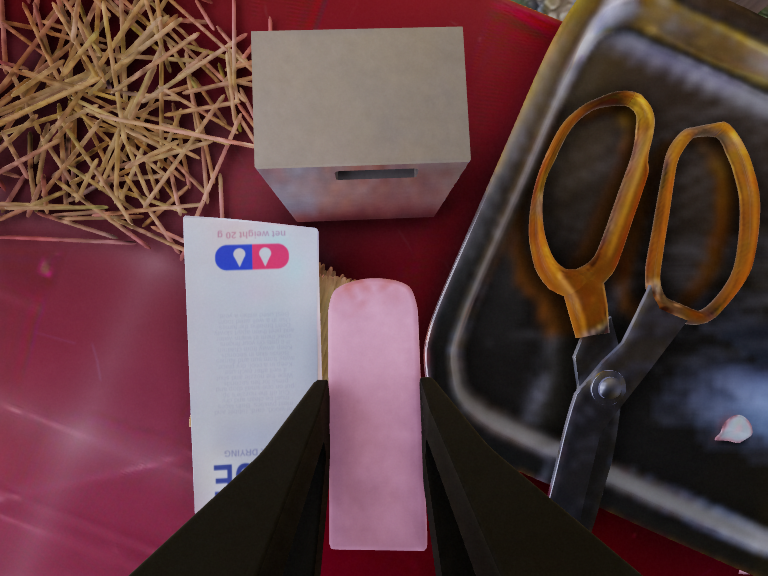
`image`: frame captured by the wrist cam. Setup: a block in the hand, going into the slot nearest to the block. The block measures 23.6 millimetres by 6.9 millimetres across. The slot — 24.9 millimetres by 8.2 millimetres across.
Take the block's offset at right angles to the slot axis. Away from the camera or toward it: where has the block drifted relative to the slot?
Toward it

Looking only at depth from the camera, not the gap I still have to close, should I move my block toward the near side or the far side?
Toward the far side.

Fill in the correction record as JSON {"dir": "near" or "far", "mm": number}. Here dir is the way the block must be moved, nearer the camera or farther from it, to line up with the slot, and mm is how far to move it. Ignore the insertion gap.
{"dir": "far", "mm": 11}

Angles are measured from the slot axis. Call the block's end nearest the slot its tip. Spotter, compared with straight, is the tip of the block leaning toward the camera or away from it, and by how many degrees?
Away from the camera, 6°

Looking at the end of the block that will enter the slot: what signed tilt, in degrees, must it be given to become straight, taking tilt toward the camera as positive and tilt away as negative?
6°

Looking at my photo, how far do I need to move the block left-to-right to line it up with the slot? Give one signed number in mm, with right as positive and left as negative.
+3 mm

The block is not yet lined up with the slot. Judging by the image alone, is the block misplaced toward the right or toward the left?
Toward the left

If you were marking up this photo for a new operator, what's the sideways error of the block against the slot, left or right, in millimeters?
Left, 3 mm
